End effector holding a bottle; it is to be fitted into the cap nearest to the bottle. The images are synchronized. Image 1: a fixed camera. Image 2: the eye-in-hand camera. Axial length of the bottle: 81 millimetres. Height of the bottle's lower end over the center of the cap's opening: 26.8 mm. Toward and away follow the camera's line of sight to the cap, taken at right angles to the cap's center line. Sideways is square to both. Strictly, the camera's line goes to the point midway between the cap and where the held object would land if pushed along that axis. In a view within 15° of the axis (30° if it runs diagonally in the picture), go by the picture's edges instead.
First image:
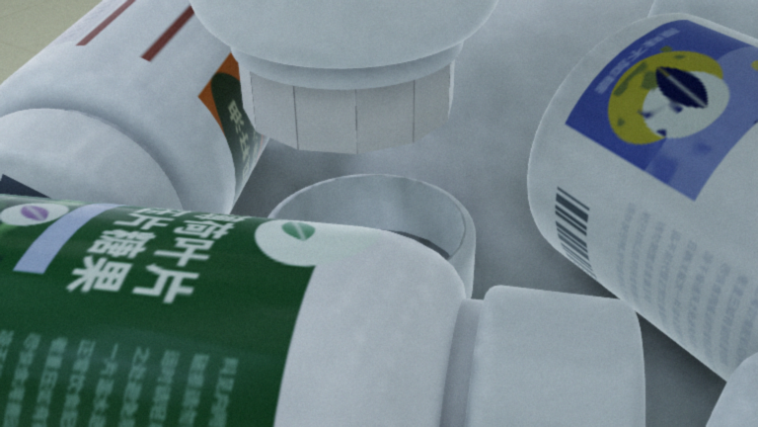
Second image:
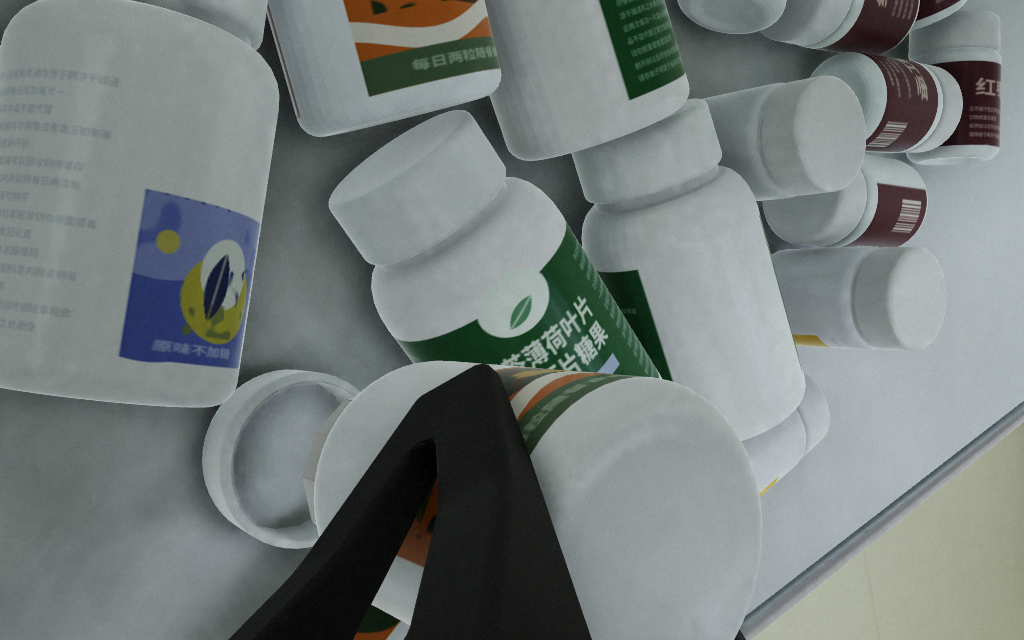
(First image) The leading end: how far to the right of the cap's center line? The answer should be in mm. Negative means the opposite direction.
-2.0

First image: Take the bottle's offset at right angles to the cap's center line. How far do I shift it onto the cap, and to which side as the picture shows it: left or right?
2.0 mm to the right

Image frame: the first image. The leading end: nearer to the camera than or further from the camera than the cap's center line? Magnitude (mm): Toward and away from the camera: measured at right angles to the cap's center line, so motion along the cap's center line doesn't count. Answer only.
3.2 mm nearer

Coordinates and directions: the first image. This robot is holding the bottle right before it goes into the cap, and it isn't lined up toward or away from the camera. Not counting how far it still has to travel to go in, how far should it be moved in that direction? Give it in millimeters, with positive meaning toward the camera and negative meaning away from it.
-3.2 mm

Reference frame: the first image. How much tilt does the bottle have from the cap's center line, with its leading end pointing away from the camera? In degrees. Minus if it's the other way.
0

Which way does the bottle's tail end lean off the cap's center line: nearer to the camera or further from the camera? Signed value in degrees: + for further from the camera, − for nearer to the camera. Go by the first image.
0
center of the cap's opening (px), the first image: [367, 226]
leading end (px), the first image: [349, 102]
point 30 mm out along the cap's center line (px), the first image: [359, 75]
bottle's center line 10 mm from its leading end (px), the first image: [347, 44]
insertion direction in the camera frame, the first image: [0.03, 0.83, 0.55]
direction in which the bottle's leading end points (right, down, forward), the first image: [0.01, 0.83, 0.56]
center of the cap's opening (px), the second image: [309, 461]
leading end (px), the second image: [381, 471]
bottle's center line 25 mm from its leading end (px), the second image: [445, 490]
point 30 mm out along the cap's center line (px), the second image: [373, 483]
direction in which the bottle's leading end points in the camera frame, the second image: [-0.58, -0.01, 0.81]
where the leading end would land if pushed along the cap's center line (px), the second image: [323, 453]
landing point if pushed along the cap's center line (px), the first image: [356, 236]

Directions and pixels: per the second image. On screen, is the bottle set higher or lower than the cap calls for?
higher

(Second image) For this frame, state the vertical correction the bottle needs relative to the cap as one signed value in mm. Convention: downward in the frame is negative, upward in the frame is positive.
-2.6 mm

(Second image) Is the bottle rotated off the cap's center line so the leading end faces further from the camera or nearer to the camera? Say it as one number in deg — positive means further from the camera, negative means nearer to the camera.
1
